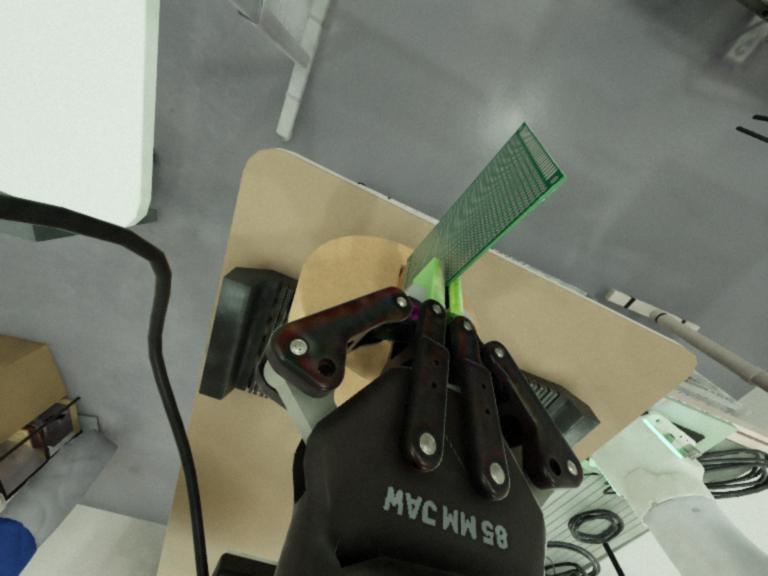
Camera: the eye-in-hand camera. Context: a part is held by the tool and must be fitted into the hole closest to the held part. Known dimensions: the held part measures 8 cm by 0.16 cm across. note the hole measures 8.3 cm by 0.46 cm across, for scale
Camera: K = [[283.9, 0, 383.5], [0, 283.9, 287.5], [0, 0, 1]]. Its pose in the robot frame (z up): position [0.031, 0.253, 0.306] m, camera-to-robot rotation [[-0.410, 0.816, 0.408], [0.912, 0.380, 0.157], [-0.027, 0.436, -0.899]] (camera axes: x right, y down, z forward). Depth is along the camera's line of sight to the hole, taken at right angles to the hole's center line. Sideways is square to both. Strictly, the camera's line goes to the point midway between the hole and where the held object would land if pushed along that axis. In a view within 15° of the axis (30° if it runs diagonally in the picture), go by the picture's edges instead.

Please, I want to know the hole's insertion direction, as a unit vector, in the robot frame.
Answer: [0.96, 0.00, -0.30]

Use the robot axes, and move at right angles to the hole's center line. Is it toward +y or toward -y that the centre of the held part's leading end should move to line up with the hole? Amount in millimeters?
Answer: -y, 0.6 mm

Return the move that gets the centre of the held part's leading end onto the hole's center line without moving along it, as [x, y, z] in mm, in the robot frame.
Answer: [0.8, -0.6, 2.6]

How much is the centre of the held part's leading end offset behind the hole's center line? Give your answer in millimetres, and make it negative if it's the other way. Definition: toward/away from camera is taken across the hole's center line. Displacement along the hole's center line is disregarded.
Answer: +2.8

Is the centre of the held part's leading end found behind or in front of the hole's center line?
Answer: behind

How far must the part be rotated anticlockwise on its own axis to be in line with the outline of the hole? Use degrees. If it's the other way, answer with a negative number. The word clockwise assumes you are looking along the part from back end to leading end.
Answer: +1

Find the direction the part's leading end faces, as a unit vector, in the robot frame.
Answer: [0.94, -0.13, -0.32]

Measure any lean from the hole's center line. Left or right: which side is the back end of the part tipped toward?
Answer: Right

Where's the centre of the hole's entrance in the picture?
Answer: (397, 298)

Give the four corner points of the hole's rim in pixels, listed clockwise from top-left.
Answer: (401, 263), (406, 266), (393, 344), (386, 341)

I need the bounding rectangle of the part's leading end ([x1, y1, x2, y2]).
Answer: [392, 258, 409, 334]

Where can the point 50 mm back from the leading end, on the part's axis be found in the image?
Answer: (444, 245)

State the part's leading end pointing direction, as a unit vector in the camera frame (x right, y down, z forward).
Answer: [-0.49, 0.57, 0.65]

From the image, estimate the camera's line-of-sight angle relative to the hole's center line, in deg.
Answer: 49 degrees

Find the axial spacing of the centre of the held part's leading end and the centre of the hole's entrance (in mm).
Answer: 5.3 mm

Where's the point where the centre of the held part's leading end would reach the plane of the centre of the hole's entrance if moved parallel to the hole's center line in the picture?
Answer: (398, 296)

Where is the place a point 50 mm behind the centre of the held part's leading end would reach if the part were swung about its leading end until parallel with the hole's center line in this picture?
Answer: (436, 239)

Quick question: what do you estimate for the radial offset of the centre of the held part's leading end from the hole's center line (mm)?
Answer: 2.8 mm

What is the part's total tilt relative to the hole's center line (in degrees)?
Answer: 8 degrees
